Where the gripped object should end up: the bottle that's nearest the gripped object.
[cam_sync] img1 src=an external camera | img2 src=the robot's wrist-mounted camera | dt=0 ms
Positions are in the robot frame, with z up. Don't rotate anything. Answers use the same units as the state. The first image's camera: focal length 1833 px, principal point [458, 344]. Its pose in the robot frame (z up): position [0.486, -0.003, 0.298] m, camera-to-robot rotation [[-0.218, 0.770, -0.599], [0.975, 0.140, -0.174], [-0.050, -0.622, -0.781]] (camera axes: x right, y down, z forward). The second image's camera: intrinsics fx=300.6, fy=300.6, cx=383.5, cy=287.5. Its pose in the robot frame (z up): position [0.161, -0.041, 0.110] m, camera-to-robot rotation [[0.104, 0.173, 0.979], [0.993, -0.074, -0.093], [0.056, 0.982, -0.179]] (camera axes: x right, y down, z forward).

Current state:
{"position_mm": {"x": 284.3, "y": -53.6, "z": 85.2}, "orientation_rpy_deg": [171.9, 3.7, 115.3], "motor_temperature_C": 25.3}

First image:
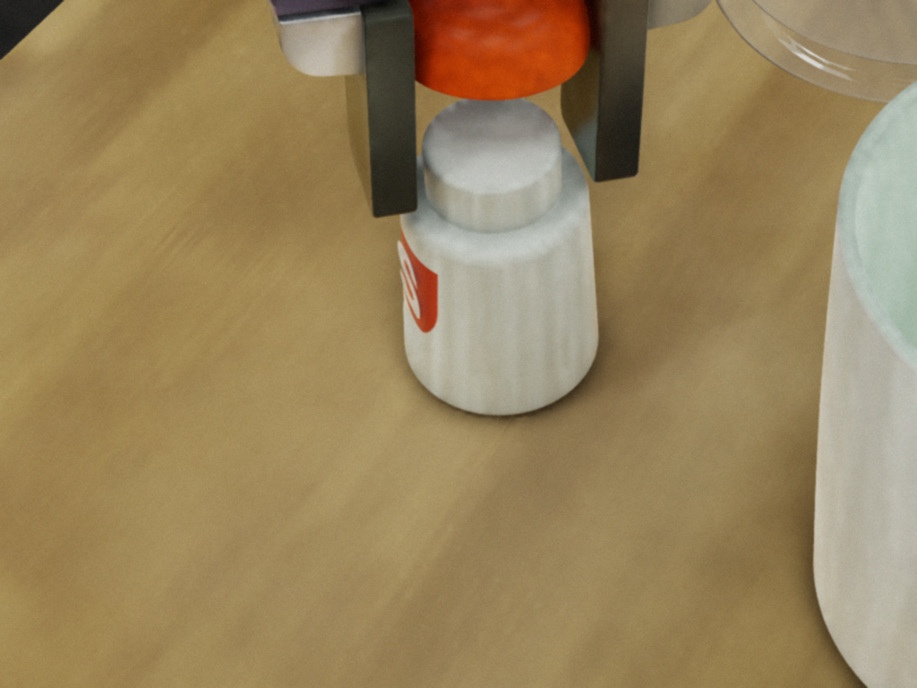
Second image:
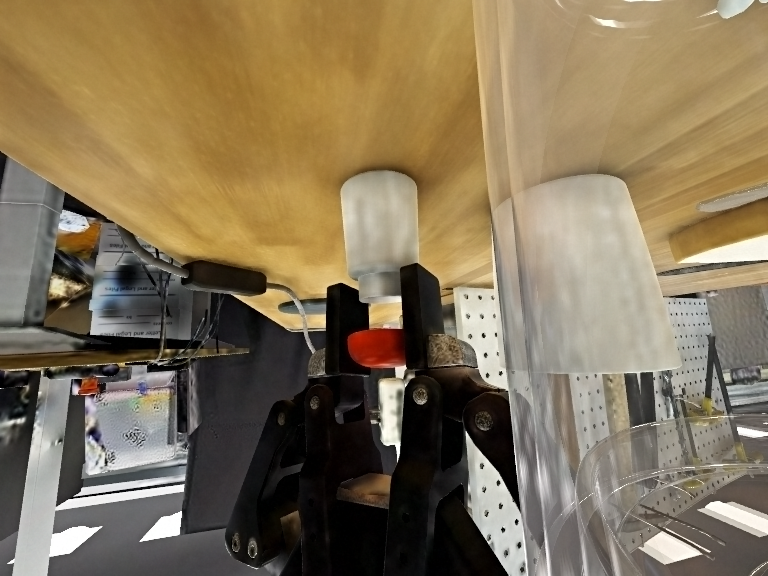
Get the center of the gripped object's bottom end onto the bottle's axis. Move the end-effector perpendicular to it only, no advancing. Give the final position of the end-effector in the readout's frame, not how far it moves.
{"x": 289.2, "y": -53.2, "z": 85.2}

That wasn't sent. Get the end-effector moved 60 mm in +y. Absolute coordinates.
{"x": 284.3, "y": 6.4, "z": 85.2}
